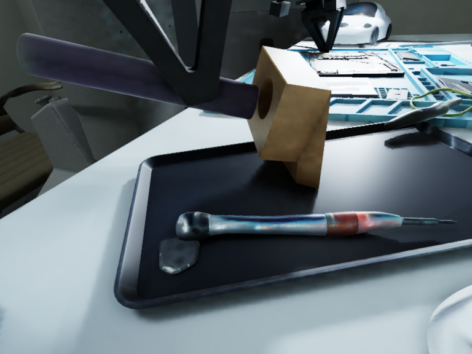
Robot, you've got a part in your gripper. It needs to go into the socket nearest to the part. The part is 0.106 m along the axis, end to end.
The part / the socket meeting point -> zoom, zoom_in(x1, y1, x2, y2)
zoom_in(110, 10, 310, 210)
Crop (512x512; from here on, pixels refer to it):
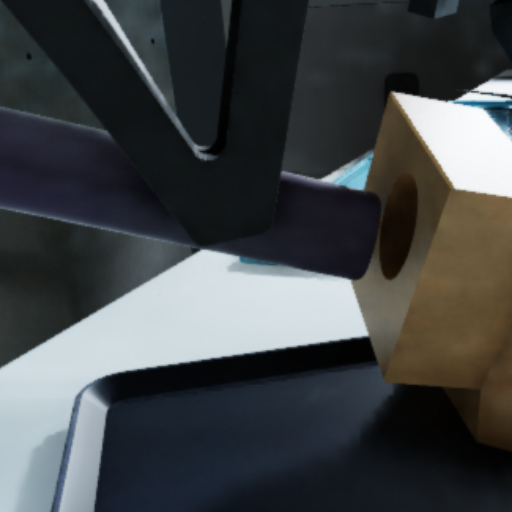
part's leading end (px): (369, 238)
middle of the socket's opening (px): (397, 227)
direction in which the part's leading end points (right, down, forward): [0.97, 0.15, 0.18]
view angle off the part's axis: 79 degrees
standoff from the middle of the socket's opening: 4.6 mm
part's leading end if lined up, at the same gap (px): (375, 225)
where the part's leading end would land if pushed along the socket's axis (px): (390, 241)

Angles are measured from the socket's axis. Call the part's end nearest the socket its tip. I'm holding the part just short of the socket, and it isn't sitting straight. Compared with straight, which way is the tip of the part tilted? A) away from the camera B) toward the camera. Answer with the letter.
B

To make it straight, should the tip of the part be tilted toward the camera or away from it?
The tip should be tilted 6° away from the camera.

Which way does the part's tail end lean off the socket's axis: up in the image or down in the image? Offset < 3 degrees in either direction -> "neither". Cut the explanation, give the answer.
up

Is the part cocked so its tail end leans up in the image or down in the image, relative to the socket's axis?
up

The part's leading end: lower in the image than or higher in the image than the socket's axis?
lower

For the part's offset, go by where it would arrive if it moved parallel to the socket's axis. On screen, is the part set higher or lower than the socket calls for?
lower

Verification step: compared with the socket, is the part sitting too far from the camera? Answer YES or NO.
YES

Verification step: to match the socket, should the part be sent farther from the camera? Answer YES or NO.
NO
